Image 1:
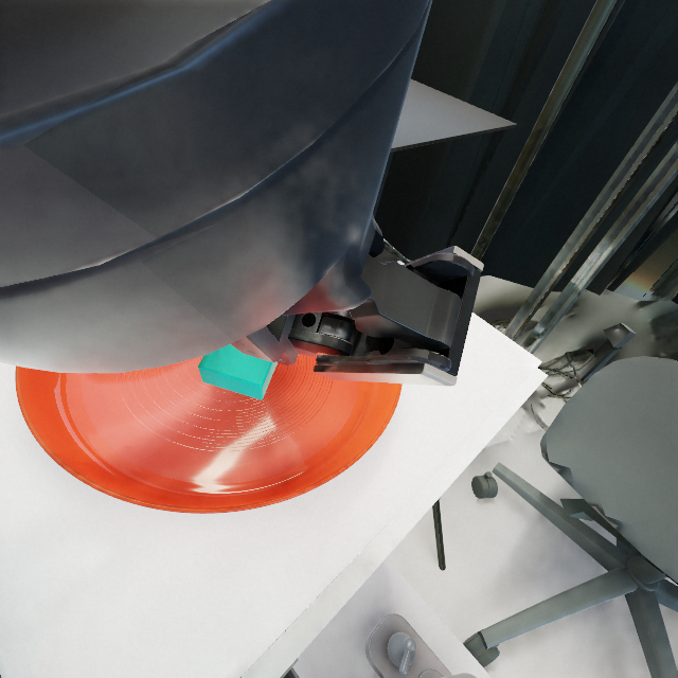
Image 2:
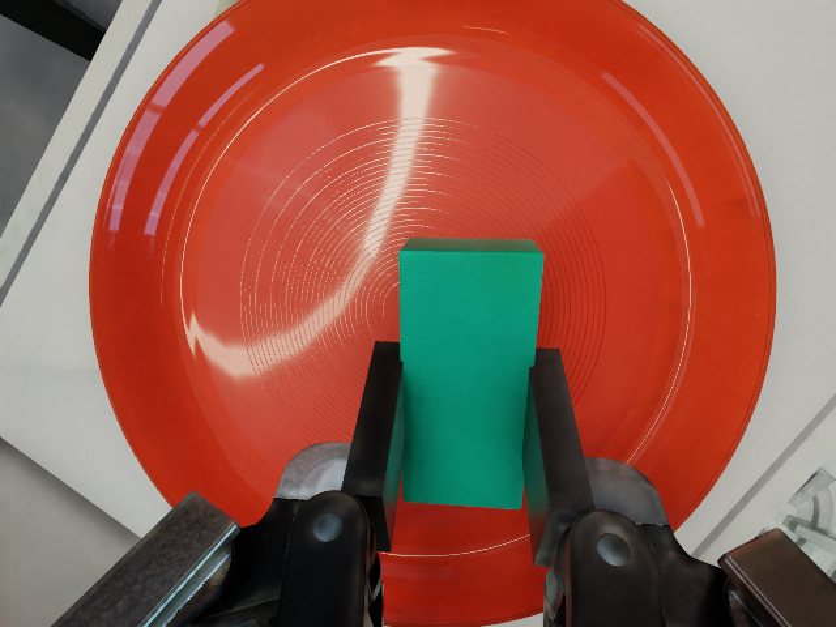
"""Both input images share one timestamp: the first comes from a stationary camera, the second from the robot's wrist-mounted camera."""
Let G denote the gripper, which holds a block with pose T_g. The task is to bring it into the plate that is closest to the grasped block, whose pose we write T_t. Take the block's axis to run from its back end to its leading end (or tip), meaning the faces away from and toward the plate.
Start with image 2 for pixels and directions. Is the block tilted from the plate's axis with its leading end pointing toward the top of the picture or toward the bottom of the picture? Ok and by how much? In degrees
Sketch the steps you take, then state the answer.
Leading end at x=465, y=363
10 mm back along its center line: x=465, y=382
If it were straight, that would be at x=466, y=372
The difference has a component of 9.7 px toward the bottom of the picture
At about 4.42 px/mm, that's 9.7 / 4.42 = 2.2 mm
Its back end leans asin(2.2 / 10) = 13° that way, so its leading end points toward the top of the picture
Answer: 13° up
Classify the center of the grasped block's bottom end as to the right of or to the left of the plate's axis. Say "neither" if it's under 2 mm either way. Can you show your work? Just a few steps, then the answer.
Leading end at x=465, y=363, plate at x=407, y=319
Gap along the axis ≈ 12.7 mm
Pushed straight in, it lands at x=465, y=352
Its miss has a component of 58.2 px to the right
Scale that way ≈ 3.71 px/mm
Offset = 58.2 / 3.71 = 15.7 mm
Answer: right
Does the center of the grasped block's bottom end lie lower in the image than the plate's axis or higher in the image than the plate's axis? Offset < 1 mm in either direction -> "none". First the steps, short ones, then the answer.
Leading end at x=465, y=363, plate at x=407, y=319
Gap along the axis ≈ 12.7 mm
Pushed straight in, it lands at x=465, y=352
Its miss has a component of 32.9 px toward the bottom of the picture
Scale that way ≈ 3.67 px/mm
Offset = 32.9 / 3.67 = 9.0 mm
Answer: lower
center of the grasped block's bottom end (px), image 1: x=257, y=337
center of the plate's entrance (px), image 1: x=232, y=334
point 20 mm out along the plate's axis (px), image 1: x=233, y=305
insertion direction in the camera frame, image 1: [-0.21, 0.69, 0.69]
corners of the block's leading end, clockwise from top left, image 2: x=406, y=236, x=534, y=238, x=515, y=471, x=409, y=464
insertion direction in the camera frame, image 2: [0.09, -0.11, 0.99]
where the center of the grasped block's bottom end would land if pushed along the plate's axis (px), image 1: x=255, y=354
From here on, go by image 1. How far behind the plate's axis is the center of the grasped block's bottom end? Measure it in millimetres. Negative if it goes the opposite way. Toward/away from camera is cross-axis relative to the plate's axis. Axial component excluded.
-13.4
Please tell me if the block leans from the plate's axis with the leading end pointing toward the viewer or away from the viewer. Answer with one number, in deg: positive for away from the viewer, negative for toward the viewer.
+12
